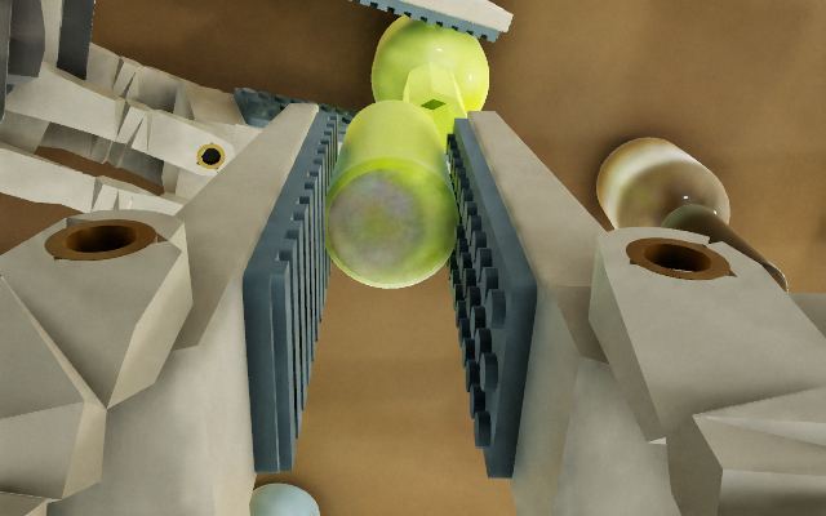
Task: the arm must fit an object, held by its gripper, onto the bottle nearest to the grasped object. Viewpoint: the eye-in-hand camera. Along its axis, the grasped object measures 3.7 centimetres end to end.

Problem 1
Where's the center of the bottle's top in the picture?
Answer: (434, 124)
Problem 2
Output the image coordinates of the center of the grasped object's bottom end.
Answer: (392, 147)
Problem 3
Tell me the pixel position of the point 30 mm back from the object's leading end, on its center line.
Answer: (390, 209)
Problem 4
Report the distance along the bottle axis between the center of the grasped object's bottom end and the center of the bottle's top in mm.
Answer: Unclear when looking along the axis: about 13 to 27 mm. A side view would help.
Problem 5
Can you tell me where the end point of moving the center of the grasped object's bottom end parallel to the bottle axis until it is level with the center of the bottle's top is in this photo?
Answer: (394, 123)
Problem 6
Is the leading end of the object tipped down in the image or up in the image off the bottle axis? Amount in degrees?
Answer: Down, 1 deg
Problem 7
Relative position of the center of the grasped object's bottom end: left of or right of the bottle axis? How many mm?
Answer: Left, 7.8 mm
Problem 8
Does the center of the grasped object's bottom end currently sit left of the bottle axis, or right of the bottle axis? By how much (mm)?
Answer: Left, 7.8 mm
